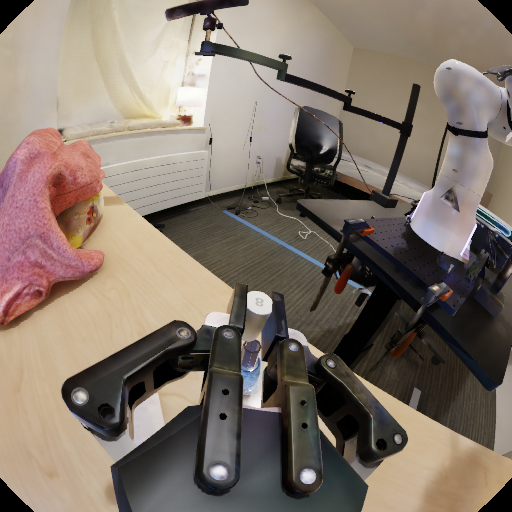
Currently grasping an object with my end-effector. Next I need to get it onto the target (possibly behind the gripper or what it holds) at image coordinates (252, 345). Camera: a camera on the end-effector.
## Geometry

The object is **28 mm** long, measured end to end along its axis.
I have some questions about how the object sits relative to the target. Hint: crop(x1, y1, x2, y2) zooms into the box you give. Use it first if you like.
crop(200, 280, 310, 390)
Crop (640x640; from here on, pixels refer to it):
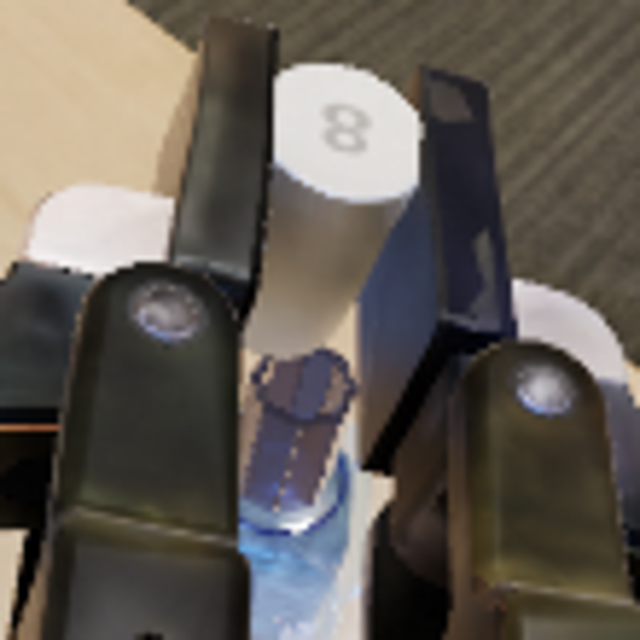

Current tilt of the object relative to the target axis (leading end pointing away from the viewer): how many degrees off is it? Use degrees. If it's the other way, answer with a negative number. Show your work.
If it were straight, the object would be seen about 37° from end-on
It's seen about 37° from end-on
Its top leans 37 - 37 = 0°
=> 0

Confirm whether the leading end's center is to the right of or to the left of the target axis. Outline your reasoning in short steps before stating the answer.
Leading end at (267, 288), target at (304, 382)
Gap along the axis ≈ 24.8 mm
Pushed straight on, it lands at (242, 406)
Its miss has a component of 54.3 px to the left
Scale that way ≈ 8.2 px/mm
Offset = 54.3 / 8.2 = 6.6 mm
=> left

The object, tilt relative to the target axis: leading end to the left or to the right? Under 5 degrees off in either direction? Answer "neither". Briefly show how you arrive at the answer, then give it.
Leading end at (267, 288)
20 mm back along its center line: (322, 177)
If it were straight, that would be at (293, 167)
The difference has a component of 30.7 px to the right
At about 10.33 px/mm, that's 30.7 / 10.33 = 3.0 mm
Its top leans asin(3.0 / 20) = 9° that way, so its leading end points to the left
=> left

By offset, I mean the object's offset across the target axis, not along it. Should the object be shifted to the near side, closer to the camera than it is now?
No

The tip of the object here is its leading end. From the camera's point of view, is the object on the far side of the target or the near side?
The near side
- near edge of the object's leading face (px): (250, 354)
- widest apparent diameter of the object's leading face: 165 px
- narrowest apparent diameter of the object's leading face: 130 px
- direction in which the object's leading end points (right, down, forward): [-0.30, 0.76, 0.58]
